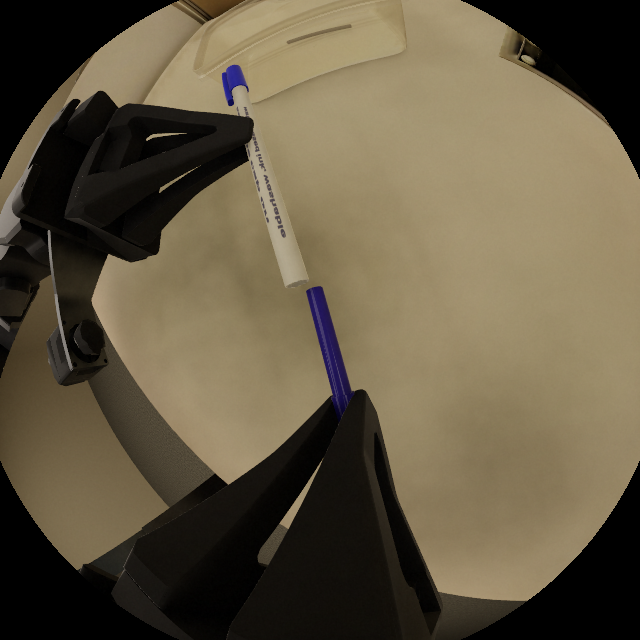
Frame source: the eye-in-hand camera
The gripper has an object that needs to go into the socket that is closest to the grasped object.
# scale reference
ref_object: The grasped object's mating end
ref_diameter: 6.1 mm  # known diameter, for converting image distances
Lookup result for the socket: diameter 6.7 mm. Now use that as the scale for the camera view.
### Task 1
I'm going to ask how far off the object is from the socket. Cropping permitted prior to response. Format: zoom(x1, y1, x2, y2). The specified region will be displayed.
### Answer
zoom(250, 250, 380, 380)
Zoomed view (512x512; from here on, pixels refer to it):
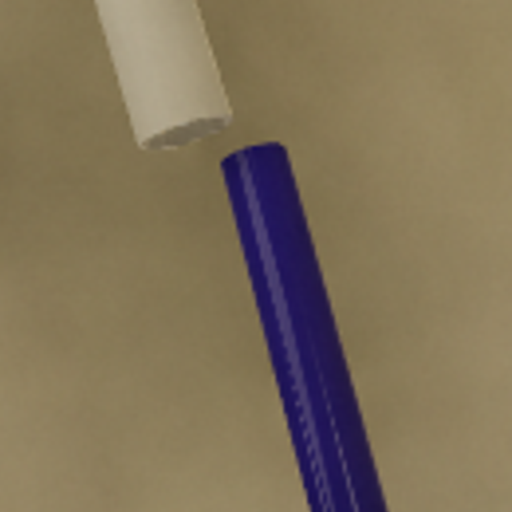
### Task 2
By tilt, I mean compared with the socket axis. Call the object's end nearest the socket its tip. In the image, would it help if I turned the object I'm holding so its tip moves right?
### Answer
No
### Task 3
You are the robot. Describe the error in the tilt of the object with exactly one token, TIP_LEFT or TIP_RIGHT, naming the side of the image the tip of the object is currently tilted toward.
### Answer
TIP_RIGHT
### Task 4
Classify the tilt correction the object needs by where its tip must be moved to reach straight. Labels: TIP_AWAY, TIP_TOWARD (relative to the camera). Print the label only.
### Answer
TIP_TOWARD
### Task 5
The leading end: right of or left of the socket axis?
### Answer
right
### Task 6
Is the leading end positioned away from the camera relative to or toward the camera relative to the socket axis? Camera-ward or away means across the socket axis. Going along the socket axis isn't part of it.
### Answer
away
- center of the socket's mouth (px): [186, 133]
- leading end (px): [253, 156]
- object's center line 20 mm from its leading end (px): [313, 378]
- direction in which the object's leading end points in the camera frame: [-0.25, -0.95, 0.19]
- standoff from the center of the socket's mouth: 2.8 mm
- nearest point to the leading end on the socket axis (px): [196, 164]
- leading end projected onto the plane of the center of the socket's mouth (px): [243, 127]
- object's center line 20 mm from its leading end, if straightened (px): [324, 374]
